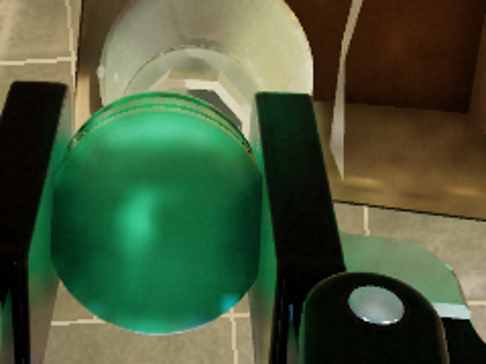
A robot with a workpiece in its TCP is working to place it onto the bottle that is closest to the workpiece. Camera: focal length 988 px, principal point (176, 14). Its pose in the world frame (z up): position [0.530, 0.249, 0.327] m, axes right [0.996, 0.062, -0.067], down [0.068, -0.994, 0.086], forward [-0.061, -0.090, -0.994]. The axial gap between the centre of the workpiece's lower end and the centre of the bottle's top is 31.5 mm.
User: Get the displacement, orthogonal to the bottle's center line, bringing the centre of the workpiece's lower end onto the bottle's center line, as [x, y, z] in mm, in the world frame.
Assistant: [2.1, -0.2, 0.0]
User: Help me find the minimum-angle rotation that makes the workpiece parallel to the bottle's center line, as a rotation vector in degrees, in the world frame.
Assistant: [1, -5, 0]
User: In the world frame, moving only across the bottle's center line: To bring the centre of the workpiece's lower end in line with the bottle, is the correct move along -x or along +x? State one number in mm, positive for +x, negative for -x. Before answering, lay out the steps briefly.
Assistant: Move right ≈ 2.1 mm, along [1.00, 0.06, 0.00]
Move down in the image ≈ 0.3 mm, along [0.06, -1.00, 0.00]
x: 2.1 × 1.0 + 0.3 × 0.06 = 2.1 mm
So: 2.1
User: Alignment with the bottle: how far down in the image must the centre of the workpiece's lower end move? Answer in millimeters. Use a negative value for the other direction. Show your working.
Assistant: Leading end at (159, 189), bottle at (189, 140)
Gap along the axis ≈ 31.5 mm
Pushed straight on, it lands at (175, 137)
Its miss has a component of 2.1 px up in the image
Scale that way ≈ 6.18 px/mm
Offset = 2.1 / 6.18 = 0.3 mm
So: 0.3
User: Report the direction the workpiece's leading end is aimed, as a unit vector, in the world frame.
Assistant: [-0.08, -0.02, -1.00]
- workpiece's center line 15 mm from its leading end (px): (158, 223)
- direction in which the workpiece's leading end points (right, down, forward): [-0.02, -0.08, 1.00]
